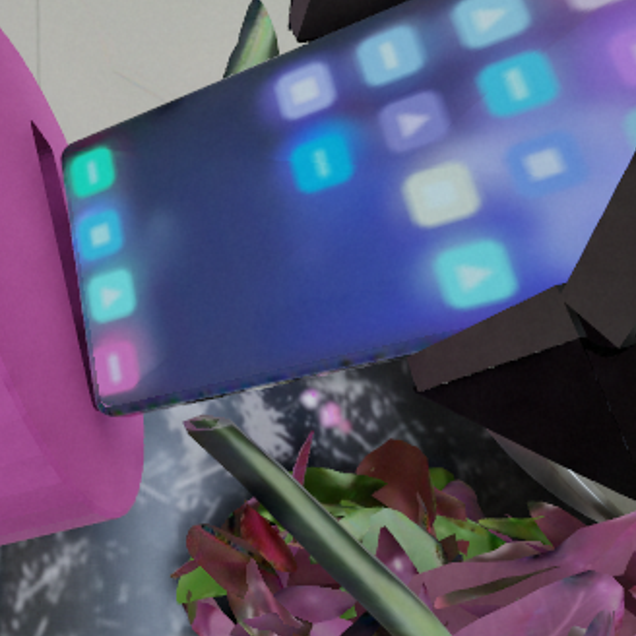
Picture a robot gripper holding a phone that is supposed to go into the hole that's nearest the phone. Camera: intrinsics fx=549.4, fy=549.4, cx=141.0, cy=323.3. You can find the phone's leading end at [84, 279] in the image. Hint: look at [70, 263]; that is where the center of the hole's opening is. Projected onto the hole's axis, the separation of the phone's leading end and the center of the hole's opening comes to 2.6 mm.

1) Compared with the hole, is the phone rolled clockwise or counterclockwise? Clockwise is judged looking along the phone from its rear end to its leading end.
clockwise
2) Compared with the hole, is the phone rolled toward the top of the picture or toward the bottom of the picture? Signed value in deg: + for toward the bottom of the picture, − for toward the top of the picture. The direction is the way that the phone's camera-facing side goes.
-2
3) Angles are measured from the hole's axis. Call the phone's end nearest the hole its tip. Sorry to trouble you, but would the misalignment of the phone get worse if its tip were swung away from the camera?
Yes
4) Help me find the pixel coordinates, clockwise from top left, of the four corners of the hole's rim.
[29, 115], [52, 148], [112, 413], [93, 410]
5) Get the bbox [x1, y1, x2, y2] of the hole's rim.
[29, 115, 112, 413]
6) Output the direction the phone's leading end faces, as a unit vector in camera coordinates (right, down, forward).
[-0.91, 0.25, 0.34]
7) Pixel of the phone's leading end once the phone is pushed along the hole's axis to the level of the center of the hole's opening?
[74, 282]
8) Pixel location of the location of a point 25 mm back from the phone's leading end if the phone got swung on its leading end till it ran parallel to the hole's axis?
[187, 247]
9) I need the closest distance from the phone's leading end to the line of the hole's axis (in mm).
4.8
